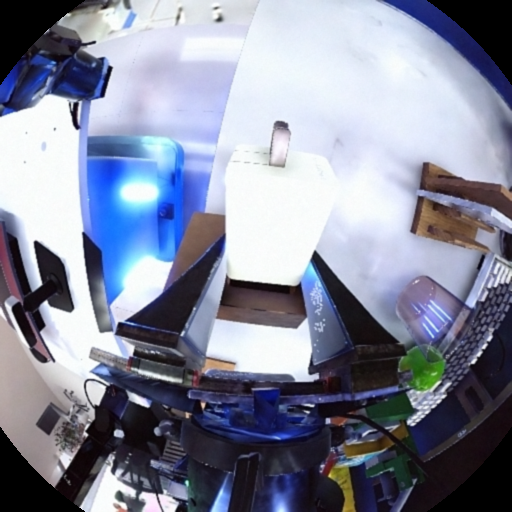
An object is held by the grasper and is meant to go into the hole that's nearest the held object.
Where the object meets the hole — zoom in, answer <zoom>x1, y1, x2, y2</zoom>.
<zoom>120, 80, 370, 330</zoom>
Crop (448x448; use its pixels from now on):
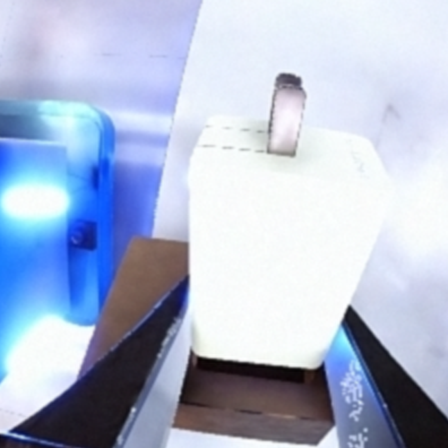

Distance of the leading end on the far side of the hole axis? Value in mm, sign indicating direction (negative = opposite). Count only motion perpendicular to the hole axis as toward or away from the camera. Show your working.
Leading end at (259, 325), hole at (256, 338)
Gap along the axis ≈ 11.6 mm
Pushed straight in, it lands at (255, 342)
Its miss has a component of 4.7 px to the near side
Scale that way ≈ 2.25 px/mm
Offset = 4.7 / 2.25 = 2.1 mm
Answer: -2.1

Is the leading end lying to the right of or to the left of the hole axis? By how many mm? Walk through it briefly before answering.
Leading end at (259, 325), hole at (256, 338)
Gap along the axis ≈ 11.6 mm
Pushed straight in, it lands at (255, 342)
Its miss has a component of 0.1 px left
Scale that way ≈ 2.69 px/mm
Offset = 0.1 / 2.69 = 0.0 mm
Answer: 0.0 mm

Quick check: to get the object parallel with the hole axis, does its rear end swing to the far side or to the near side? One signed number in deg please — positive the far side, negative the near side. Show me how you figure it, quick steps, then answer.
If it were straight, the object would be seen about 35° from end-on
It's seen about 40° from end-on
Its rear end leans 40 - 35 = 5° to the far side, so its leading end points to the near side
Answer: -5

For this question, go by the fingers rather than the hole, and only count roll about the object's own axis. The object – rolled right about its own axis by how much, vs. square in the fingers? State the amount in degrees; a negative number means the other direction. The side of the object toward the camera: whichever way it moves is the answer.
-1

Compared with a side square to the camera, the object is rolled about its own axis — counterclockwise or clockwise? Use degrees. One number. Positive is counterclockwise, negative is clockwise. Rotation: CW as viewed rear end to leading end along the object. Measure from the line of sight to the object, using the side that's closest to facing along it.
6

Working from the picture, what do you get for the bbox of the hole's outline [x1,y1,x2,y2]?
[189, 296, 314, 384]

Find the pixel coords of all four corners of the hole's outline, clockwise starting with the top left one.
(204, 296), (314, 311), (314, 384), (189, 368)

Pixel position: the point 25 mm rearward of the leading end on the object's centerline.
(269, 272)

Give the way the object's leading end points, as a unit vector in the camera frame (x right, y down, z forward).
[-0.09, 0.65, 0.75]
